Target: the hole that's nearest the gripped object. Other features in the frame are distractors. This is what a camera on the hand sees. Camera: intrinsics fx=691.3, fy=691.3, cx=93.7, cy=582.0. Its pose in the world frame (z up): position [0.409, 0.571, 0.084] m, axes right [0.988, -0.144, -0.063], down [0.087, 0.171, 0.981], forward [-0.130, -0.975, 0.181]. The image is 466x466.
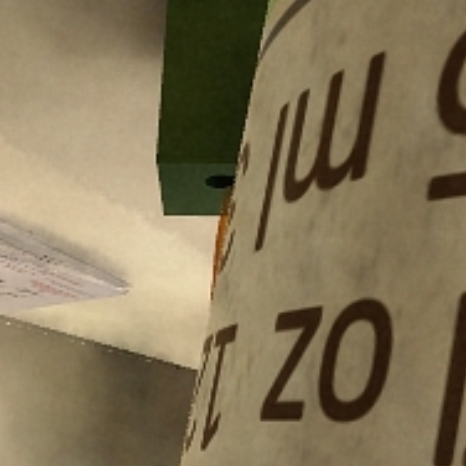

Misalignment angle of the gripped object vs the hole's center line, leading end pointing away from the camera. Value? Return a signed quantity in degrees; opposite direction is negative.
-6

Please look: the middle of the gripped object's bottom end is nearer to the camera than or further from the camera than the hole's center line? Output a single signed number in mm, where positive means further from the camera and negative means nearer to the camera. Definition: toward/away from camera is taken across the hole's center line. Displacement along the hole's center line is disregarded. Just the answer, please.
-1.8

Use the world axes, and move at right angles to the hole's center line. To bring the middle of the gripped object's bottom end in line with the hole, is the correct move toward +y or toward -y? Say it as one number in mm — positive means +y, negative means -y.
-1.9

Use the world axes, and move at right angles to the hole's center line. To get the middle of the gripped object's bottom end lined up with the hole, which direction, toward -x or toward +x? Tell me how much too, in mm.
-x, 2.5 mm

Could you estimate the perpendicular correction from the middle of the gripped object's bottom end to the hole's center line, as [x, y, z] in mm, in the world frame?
[-2.5, -1.9, 0.0]
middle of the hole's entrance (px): (221, 181)
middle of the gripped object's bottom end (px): (234, 187)
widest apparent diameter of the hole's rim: 35 px
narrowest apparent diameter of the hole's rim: 14 px
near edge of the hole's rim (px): (222, 174)
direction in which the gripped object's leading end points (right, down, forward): [0.04, -0.96, -0.29]
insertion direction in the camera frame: [0.06, -0.98, -0.18]
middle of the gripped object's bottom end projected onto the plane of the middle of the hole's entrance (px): (235, 178)
